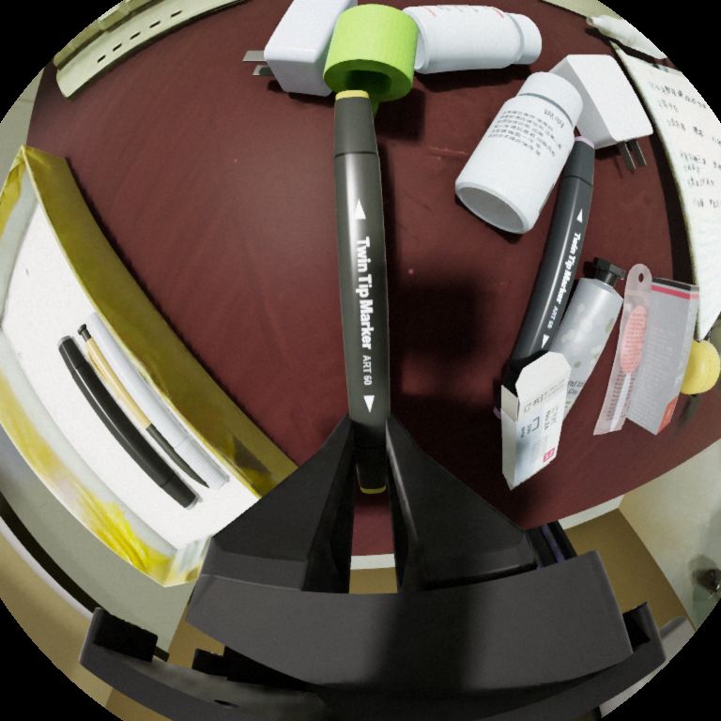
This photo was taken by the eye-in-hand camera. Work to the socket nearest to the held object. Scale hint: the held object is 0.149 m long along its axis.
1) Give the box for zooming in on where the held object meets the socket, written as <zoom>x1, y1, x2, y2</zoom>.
<zoom>280, 30, 460, 210</zoom>
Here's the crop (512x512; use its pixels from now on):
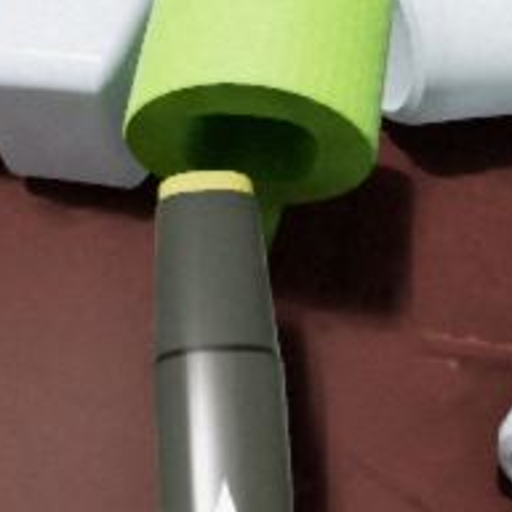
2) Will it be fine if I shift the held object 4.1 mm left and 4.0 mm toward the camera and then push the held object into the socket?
Not yet. That move goes the wrong way. Swing the held object's rear end 10° left and 2° away from the camera, pivoting on its leading end. Shift the held object 4.1 mm right and 4.0 mm toward the camera. Then slide it straight in.
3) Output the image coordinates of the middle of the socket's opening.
[248, 149]
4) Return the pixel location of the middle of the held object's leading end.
[205, 190]
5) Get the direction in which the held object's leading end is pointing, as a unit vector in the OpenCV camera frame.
[-0.06, -0.95, -0.32]
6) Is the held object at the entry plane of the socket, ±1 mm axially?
No
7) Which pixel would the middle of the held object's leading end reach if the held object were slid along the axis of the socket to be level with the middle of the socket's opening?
[211, 160]
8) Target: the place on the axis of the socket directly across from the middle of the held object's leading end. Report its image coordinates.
[243, 180]
